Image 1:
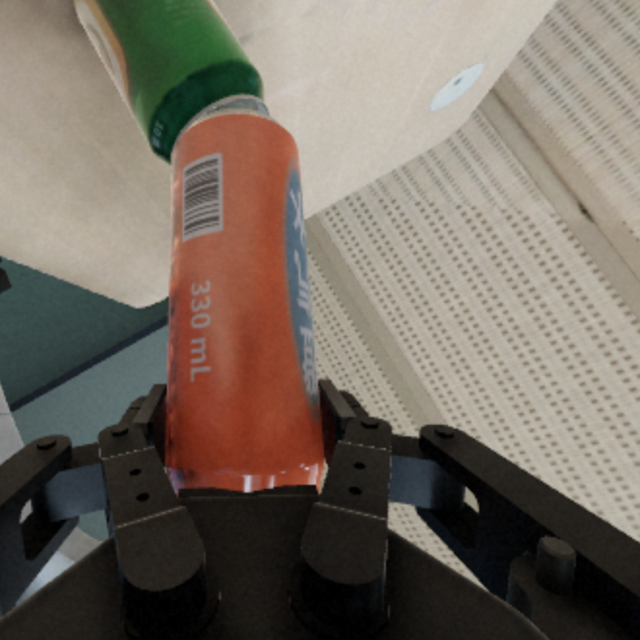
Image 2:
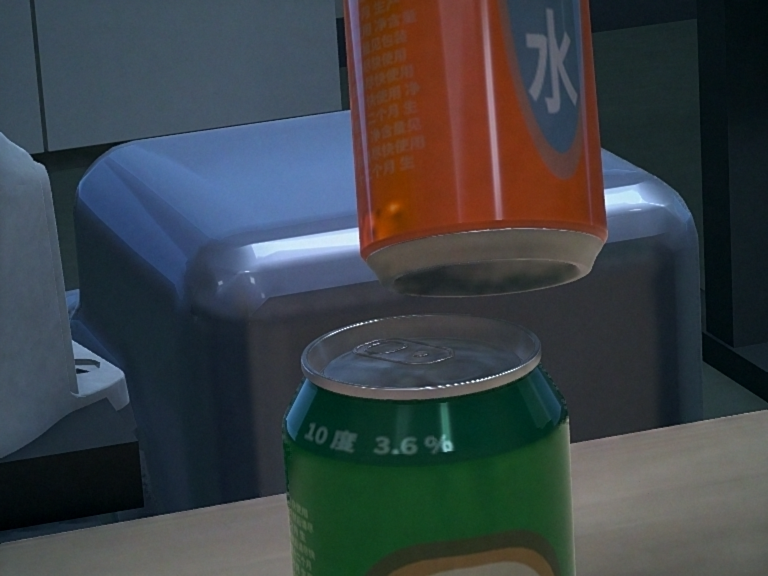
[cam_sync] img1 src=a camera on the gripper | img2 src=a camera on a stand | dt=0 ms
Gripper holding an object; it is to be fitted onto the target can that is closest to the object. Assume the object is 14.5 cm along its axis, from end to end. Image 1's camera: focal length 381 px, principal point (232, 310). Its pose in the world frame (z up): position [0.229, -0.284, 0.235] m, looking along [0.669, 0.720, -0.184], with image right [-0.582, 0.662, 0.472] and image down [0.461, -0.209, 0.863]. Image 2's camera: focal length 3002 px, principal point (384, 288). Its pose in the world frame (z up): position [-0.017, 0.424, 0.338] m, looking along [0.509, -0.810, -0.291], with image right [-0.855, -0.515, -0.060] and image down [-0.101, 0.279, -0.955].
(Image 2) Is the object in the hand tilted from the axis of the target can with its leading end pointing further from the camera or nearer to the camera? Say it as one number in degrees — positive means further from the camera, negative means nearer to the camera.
-27
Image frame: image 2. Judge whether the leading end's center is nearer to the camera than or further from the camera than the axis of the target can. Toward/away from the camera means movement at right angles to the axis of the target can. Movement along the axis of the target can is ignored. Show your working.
Image 2: leading end at (486, 278), target can at (420, 349)
Image 1: leading end at (234, 148), target can at (222, 144)
Let g be the gap along the axis, d the offset away from image 2's camera, and s the offset to the right in image 2
s ≈ 15.9 mm
In image 2 it looks 15.2 mm out along the axis: 0.95 g + 0.31 d = 15.2
In image 1 it looks 3.9 mm across the axis (right is positive): -0.88 d + 0.47 s = 3.9
Solving: g = 14.7 mm, d = 4.1 mm
So: Further
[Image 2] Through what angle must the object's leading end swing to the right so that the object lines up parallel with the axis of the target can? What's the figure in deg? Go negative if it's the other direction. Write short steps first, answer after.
Leading end at (486, 278)
50 mm back along its center line: (470, 65)
If it were straight, that would be at (475, 63)
The difference has a component of 3.7 px to the left
At about 4.42 px/mm, that's 3.7 / 4.42 = 0.8 mm
Its tail end leans asin(0.8 / 50) = 1° that way, so its leading end points to the right
So: -1
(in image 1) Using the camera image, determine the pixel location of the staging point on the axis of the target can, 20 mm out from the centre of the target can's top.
(241, 176)
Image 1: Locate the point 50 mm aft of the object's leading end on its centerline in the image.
(238, 248)
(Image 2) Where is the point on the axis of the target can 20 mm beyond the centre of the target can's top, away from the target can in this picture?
(415, 265)
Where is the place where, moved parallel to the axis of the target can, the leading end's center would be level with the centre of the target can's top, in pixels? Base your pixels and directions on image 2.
(489, 340)
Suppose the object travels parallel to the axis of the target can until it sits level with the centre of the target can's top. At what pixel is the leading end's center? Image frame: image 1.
(219, 123)
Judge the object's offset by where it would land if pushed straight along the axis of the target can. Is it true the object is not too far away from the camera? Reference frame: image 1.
Yes
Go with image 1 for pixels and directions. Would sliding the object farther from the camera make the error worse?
No
